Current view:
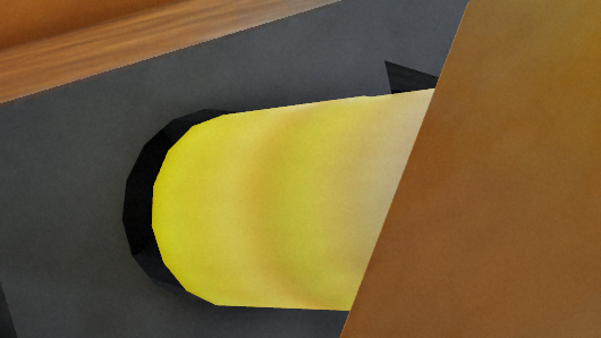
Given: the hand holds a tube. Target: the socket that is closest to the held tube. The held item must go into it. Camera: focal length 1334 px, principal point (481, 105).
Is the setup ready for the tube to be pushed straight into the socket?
No. Tilt the tube's tail end 8 degrees toward the bottom of the picture and 4 degrees nearer to the camera, pivoting on its leading end. Then slide it straight in.
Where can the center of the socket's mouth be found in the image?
(213, 204)
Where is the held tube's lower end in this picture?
(233, 210)
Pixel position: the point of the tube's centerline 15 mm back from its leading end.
(312, 206)
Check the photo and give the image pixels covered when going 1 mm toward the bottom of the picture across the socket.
8.5
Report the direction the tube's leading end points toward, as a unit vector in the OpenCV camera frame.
[-0.71, 0.08, 0.70]
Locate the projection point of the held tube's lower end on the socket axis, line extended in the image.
(231, 208)
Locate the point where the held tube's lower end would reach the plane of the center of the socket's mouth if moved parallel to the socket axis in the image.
(214, 206)
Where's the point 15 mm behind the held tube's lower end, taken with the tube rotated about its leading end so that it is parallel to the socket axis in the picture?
(301, 223)
